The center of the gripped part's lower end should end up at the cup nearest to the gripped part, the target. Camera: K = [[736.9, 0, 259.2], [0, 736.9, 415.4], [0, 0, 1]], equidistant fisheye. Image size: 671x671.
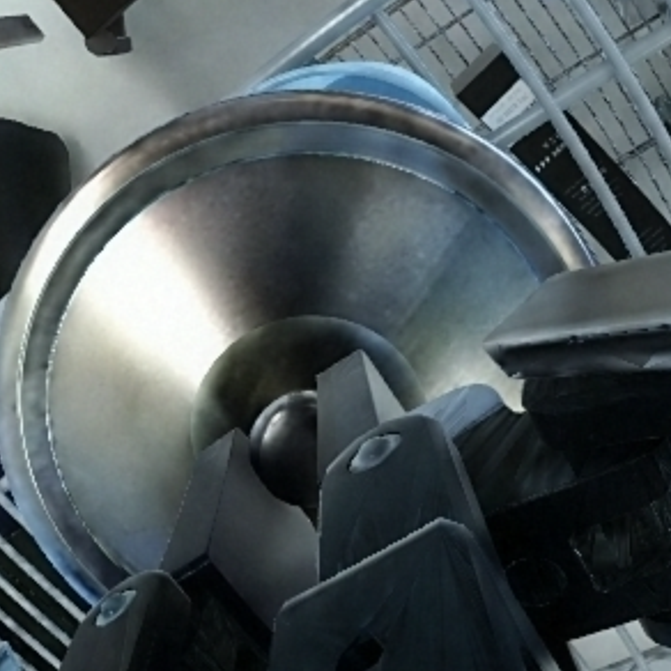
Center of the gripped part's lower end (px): (309, 422)
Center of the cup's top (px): (340, 227)
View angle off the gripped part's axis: 21.3 degrees
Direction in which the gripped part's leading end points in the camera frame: [0.04, -0.35, 0.93]
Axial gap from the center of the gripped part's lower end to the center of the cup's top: 13.3 mm
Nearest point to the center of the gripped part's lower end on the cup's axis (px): (328, 257)
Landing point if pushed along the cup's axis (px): (322, 379)
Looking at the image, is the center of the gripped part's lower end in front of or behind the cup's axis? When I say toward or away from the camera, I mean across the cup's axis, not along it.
Behind
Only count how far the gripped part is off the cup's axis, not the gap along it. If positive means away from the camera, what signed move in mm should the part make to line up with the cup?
-26.6 mm
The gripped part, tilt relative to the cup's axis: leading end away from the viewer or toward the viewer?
Away
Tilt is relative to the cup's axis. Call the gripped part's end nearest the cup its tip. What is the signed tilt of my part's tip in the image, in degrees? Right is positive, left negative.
-6.5°
